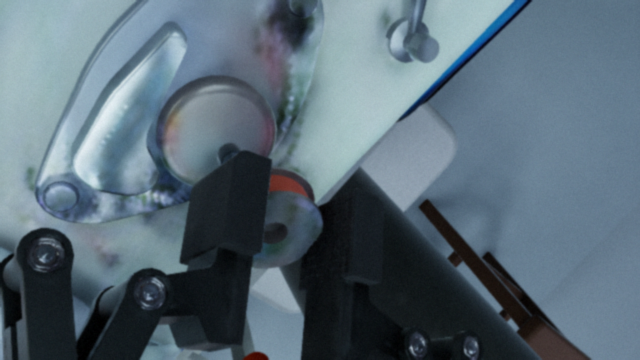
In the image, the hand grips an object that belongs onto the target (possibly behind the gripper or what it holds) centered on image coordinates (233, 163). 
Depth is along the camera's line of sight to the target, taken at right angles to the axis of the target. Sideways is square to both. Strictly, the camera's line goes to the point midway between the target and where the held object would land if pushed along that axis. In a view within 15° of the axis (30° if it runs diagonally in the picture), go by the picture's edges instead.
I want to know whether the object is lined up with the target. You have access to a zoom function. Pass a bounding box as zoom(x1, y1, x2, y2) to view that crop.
zoom(190, 100, 360, 270)
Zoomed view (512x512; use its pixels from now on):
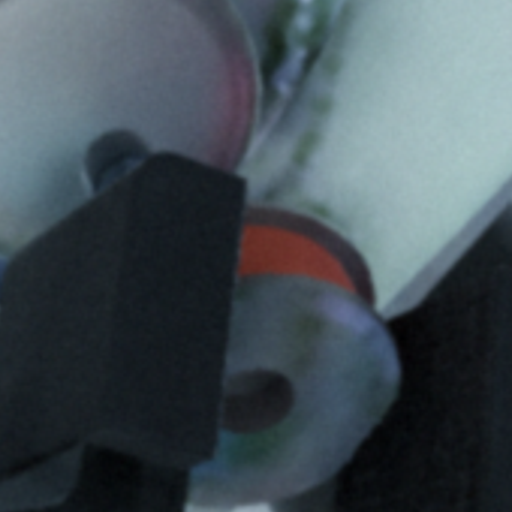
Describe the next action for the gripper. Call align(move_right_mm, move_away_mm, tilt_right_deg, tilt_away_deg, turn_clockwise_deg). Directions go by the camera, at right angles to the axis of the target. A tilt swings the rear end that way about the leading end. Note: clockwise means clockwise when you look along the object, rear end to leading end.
align(-1.6, -9.9, 11, -8, 0)
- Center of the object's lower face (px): x=227, y=315
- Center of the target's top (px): x=131, y=190
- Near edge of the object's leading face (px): x=167, y=213
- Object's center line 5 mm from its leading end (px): x=238, y=363
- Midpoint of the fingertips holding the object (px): x=301, y=285
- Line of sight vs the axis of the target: 28.7°
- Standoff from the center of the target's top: 5.2 mm
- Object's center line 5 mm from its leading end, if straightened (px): x=247, y=350
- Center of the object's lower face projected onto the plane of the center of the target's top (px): x=208, y=282
